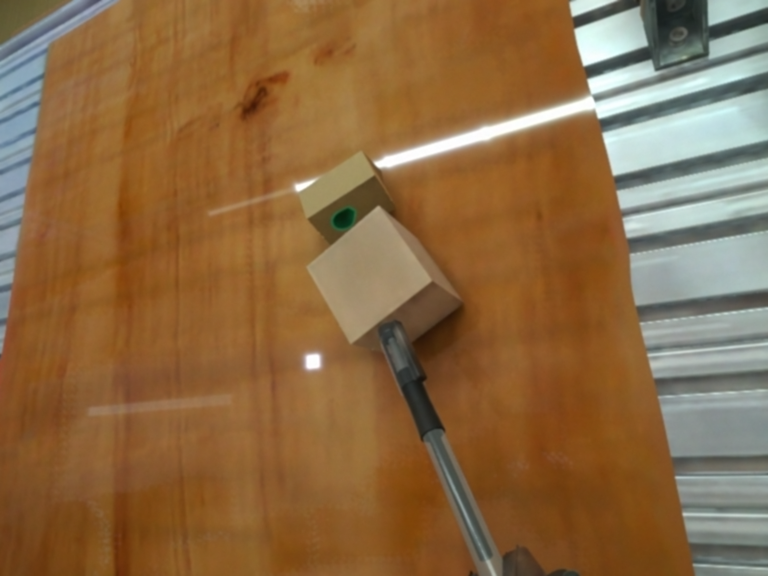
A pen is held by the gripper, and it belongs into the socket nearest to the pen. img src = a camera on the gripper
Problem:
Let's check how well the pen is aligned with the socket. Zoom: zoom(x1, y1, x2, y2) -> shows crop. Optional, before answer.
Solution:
zoom(230, 190, 550, 510)
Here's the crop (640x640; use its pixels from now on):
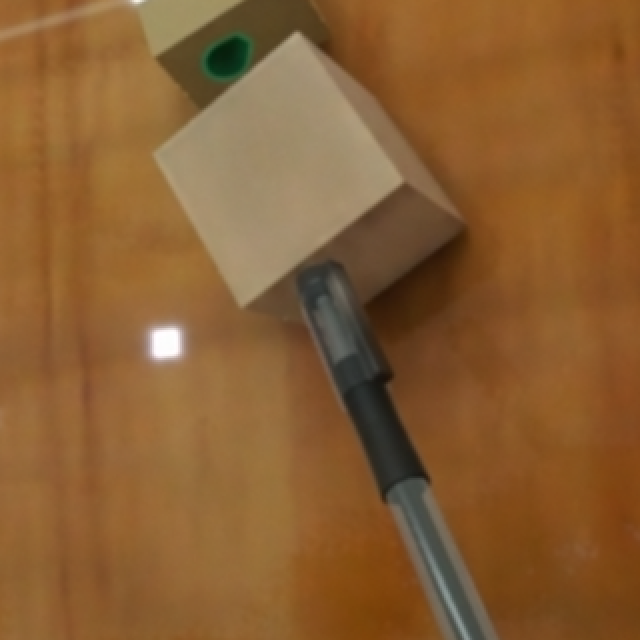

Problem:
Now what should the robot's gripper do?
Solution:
Swing the pen's back end 2 deg further from the camera, pivoting on its leading end. Then guide it straight in.

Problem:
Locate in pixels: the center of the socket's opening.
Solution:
[228, 57]

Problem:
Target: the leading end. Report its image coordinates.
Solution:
[317, 275]

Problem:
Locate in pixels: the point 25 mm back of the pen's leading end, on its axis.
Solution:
[347, 345]

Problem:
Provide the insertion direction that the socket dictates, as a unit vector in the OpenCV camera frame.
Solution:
[-0.29, -0.67, 0.69]

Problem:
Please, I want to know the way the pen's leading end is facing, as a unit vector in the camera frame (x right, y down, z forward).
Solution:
[-0.30, -0.63, 0.72]

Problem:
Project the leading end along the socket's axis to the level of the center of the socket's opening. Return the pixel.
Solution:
[229, 58]

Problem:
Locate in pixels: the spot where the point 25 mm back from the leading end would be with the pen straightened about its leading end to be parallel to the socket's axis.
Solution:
[346, 348]

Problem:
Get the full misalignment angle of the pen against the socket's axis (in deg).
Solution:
3
